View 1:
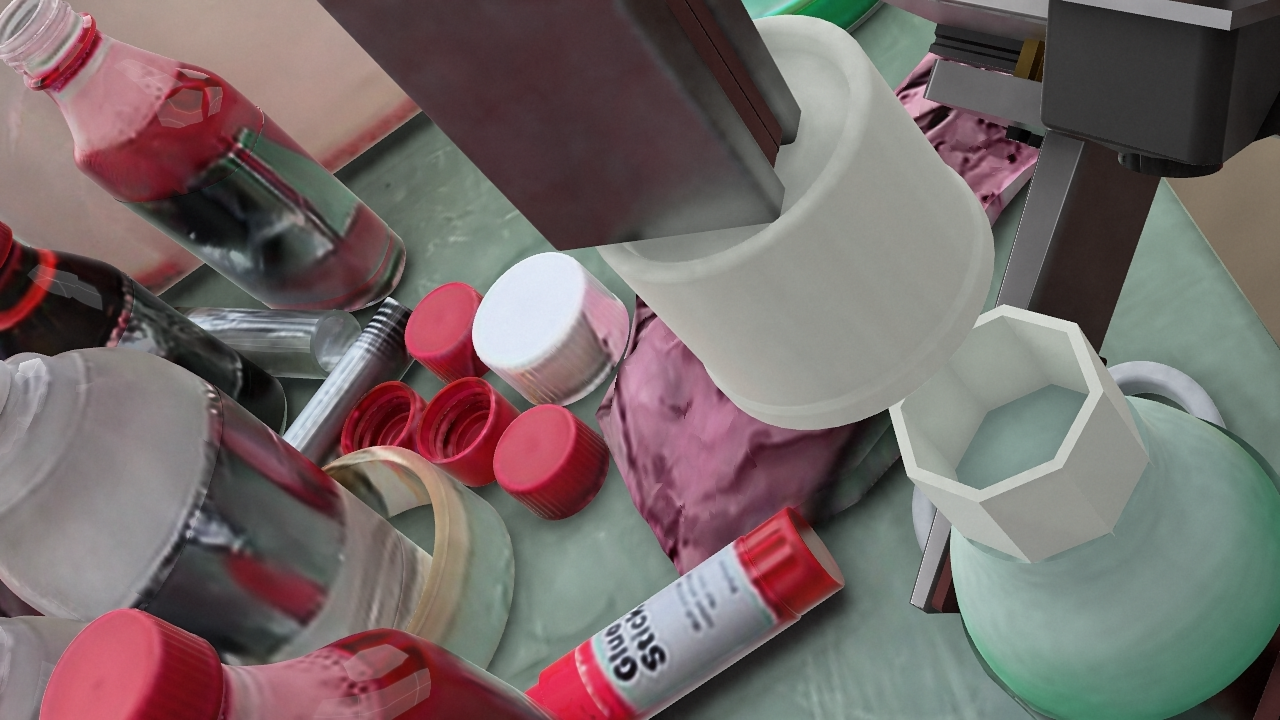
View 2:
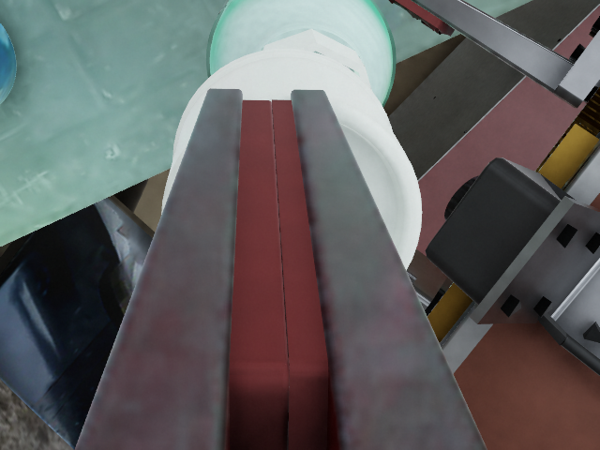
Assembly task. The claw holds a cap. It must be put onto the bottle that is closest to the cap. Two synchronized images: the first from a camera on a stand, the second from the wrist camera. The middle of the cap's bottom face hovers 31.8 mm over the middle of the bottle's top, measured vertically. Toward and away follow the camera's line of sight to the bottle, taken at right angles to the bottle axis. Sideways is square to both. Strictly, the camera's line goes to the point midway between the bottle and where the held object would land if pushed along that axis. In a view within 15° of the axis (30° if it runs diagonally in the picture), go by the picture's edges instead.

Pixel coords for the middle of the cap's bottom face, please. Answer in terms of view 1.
(850, 298)

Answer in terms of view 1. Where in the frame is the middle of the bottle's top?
(991, 400)

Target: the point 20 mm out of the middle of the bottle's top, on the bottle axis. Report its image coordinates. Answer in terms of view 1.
(920, 310)

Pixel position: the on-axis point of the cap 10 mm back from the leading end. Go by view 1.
(803, 242)

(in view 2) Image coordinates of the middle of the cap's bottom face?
(284, 156)

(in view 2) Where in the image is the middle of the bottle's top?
(311, 112)

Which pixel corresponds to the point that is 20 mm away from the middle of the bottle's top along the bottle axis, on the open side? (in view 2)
(317, 144)

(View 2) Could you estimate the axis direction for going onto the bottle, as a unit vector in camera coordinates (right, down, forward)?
[-0.04, -0.40, 0.92]

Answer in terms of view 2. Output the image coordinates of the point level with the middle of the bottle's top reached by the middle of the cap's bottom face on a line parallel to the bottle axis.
(281, 103)

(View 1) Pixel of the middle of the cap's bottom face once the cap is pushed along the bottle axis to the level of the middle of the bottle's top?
(972, 444)

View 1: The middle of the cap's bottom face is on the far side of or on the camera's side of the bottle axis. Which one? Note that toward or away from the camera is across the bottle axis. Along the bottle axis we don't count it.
camera's side

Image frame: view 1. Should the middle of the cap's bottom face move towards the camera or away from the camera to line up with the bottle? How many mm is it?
3 mm away

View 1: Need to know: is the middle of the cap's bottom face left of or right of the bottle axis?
left

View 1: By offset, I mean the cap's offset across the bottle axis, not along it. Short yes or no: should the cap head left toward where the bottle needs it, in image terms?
No

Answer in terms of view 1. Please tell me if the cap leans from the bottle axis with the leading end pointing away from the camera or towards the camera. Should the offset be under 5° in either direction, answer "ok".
ok

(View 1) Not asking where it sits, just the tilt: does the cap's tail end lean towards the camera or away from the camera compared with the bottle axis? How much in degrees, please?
1° away

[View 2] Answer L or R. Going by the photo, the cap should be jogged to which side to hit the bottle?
R

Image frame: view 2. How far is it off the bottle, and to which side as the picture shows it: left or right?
6 mm to the left

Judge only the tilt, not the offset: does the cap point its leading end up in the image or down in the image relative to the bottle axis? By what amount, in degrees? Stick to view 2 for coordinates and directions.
1° down
